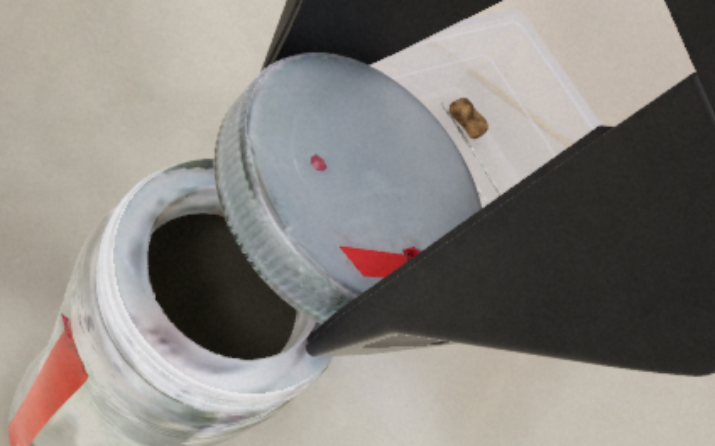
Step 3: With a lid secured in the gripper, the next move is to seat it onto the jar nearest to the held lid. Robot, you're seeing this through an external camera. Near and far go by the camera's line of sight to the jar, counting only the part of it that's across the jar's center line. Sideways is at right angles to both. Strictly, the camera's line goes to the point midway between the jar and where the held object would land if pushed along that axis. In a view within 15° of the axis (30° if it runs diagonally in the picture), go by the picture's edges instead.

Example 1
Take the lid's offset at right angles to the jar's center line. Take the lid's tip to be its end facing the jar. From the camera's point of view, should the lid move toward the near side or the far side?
Toward the near side.

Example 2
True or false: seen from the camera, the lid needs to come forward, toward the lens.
True

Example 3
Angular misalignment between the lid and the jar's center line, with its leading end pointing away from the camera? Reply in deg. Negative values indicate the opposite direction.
-6

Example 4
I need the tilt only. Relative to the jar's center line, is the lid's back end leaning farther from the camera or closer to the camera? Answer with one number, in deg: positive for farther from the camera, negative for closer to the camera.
6
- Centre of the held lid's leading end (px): (338, 202)
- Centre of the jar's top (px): (238, 269)
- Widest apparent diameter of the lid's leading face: 291 px
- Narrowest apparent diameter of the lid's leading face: 197 px
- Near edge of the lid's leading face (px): (262, 284)
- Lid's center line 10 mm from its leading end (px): (373, 175)
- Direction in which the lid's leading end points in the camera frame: [-0.47, 0.41, 0.78]
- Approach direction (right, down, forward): [-0.36, 0.42, 0.83]
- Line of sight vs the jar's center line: 33 degrees
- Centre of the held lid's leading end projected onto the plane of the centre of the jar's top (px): (326, 215)
